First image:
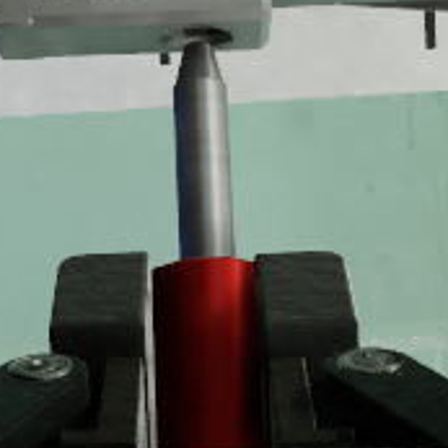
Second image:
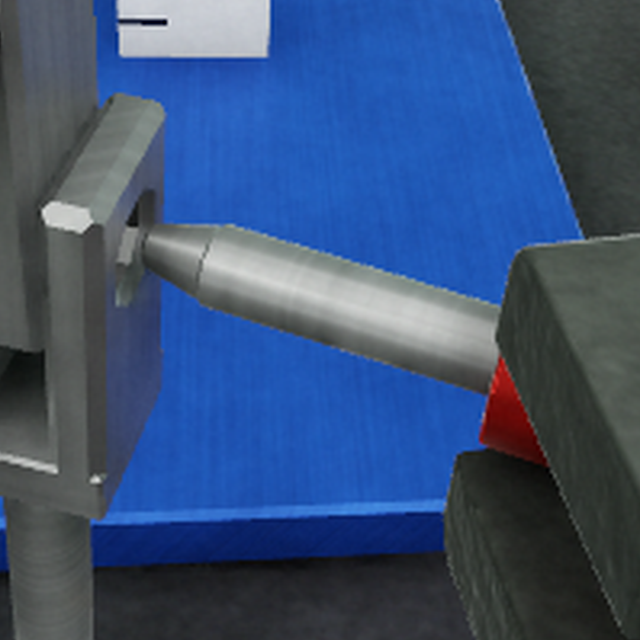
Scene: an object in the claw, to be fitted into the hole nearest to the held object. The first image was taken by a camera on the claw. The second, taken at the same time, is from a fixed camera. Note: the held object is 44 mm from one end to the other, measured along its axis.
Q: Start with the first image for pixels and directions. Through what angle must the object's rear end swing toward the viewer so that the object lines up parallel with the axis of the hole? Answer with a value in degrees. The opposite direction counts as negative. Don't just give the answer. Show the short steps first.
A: If it were straight, the object would be seen about 74° from end-on
It's seen about 68° from end-on
Its rear end leans 74 - 68 = 6° toward the viewer, so its leading end points away from the viewer
So: -6
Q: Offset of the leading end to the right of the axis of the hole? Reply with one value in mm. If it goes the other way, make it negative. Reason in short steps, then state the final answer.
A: Leading end at [197, 44], hole at [196, 36]
Gap along the axis ≈ 0.7 mm
Pushed straight in, it lands at [197, 37]
Its miss has a component of 1.6 px to the right
Scale that way ≈ 10.69 px/mm
Offset = 1.6 / 10.69 = 0.1 mm
So: 0.1
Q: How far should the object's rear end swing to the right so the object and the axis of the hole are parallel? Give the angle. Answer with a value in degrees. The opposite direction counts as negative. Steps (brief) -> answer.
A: Leading end at [197, 44]
30 mm back along its center line: [212, 363]
If it were straight, that would be at [208, 368]
The difference has a component of 4.4 px to the right
At about 11.34 px/mm, that's 4.4 / 11.34 = 0.4 mm
Its rear end leans asin(0.4 / 30) = 1° that way, so its leading end points to the left
So: -1
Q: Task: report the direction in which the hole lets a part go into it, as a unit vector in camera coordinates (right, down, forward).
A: [-0.03, -0.97, 0.25]
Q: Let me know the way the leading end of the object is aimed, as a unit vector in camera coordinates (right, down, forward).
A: [-0.04, -0.94, 0.35]
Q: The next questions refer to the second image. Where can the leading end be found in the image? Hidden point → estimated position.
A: [147, 243]
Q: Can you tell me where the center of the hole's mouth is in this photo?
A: [134, 246]
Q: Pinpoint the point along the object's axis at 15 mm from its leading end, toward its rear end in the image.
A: [390, 318]
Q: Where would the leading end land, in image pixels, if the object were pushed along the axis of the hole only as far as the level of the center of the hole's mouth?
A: [136, 241]
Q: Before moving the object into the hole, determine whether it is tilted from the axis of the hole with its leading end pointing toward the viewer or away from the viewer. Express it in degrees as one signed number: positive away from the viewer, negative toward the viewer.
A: 5
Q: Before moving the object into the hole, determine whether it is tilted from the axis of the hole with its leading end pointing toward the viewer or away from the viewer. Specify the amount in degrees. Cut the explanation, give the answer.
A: 5° away
